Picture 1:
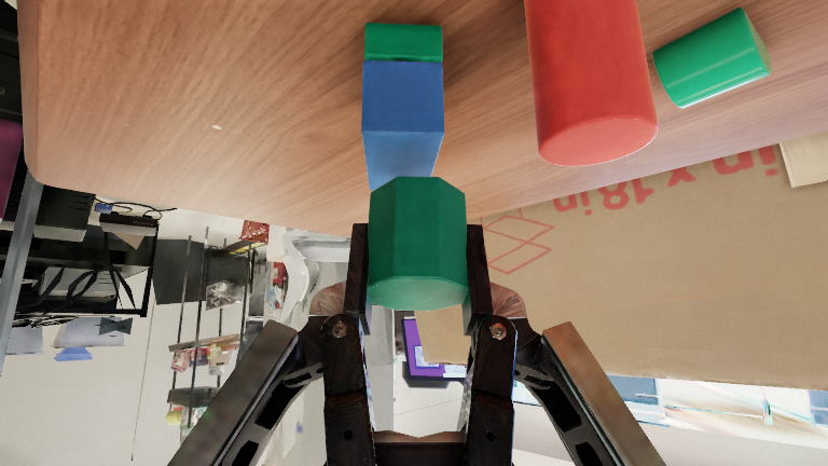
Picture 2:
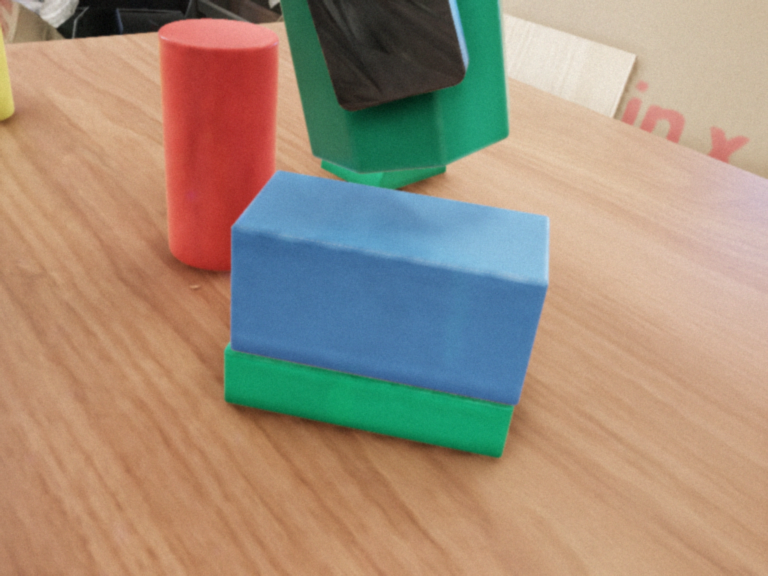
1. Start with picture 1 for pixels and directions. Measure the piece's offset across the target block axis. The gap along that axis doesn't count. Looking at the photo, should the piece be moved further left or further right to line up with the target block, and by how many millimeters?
Further left, 6.9 mm
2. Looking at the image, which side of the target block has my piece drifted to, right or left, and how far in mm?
Right, 6.9 mm
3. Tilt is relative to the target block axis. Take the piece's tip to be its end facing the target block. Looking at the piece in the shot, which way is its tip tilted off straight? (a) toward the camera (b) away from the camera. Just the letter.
b
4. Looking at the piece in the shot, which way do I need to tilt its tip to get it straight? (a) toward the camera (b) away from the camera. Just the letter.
a
